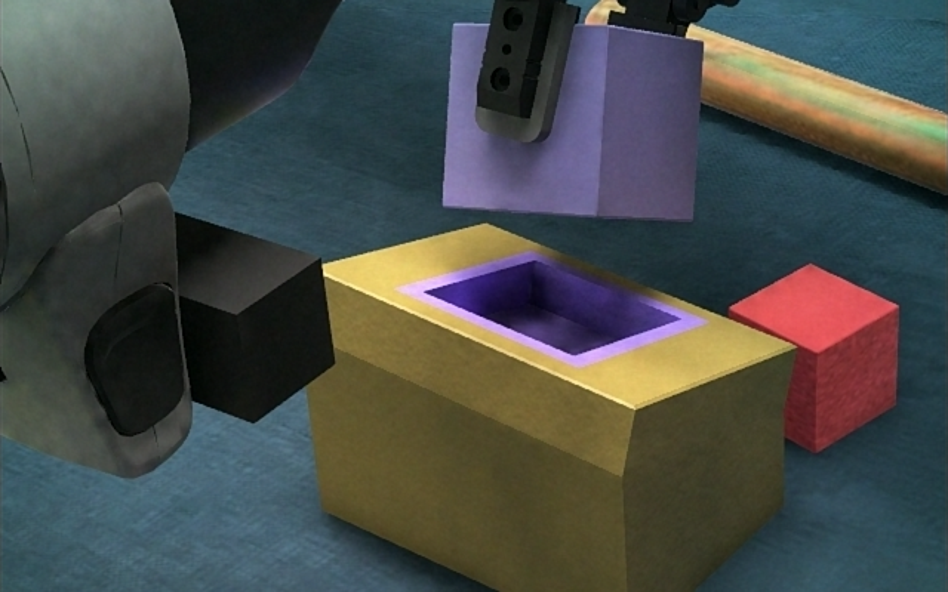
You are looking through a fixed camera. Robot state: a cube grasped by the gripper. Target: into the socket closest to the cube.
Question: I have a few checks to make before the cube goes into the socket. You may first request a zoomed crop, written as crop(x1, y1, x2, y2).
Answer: crop(340, 0, 820, 480)
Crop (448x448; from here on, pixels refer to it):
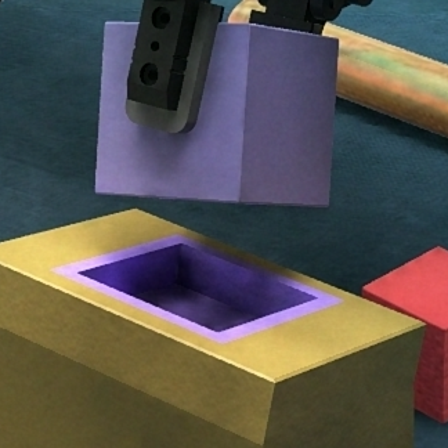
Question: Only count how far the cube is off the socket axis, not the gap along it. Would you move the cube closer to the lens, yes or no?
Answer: Yes
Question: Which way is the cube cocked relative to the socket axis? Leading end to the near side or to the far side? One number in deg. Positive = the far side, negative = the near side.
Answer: -17
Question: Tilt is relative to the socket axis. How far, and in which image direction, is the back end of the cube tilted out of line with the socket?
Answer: 7° to the left
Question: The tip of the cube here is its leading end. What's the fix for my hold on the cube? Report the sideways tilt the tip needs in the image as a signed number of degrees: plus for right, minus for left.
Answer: -7°
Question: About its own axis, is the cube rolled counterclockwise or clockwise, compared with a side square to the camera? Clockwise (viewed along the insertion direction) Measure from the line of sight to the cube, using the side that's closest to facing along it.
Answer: clockwise
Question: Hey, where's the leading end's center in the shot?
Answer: (212, 200)
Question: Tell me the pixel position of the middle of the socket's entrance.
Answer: (198, 285)
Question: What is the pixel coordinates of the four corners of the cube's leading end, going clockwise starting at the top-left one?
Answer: (93, 193), (189, 198), (329, 207), (238, 203)
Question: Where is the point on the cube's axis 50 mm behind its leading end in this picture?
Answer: (223, 30)
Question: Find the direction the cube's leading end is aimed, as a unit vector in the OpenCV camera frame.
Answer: [-0.06, 1.00, 0.05]
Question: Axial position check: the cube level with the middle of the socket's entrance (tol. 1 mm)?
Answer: no
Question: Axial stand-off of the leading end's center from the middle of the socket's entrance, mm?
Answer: 20.1 mm
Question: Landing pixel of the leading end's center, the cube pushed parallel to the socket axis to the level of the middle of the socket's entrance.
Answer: (201, 264)
